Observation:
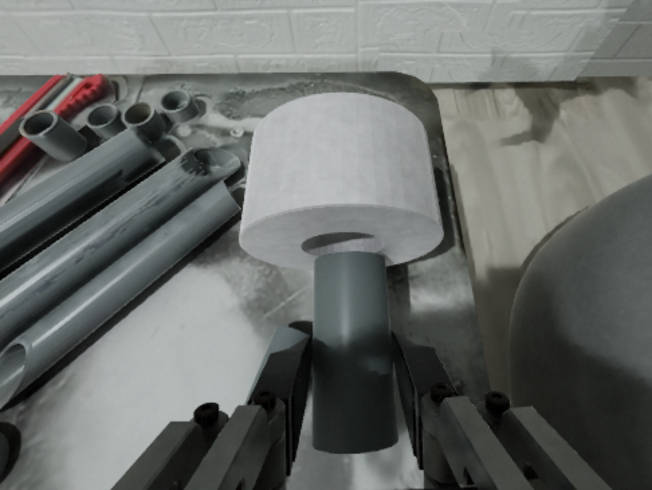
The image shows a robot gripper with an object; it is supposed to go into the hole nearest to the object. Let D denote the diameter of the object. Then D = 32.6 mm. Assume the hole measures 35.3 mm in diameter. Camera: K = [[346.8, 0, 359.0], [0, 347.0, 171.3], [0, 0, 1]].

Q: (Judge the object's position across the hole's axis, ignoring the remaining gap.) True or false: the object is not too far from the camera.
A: False
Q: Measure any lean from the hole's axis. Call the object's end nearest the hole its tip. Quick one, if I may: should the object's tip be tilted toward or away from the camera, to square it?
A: Away
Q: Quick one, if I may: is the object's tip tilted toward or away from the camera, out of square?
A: Toward
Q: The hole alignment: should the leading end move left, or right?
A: left
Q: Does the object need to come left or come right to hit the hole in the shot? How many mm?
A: Left, 2.8 mm
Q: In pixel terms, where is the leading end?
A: (349, 259)
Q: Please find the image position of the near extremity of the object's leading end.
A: (349, 251)
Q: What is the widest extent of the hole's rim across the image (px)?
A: 84
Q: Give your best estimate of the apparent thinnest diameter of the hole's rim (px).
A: 26
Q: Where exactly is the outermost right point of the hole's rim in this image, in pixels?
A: (384, 245)
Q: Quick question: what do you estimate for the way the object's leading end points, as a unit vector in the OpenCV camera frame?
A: [-0.04, -0.90, 0.44]
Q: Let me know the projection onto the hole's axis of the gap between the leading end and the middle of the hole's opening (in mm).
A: 1.3
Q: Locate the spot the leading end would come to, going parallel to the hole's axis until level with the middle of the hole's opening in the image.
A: (349, 257)
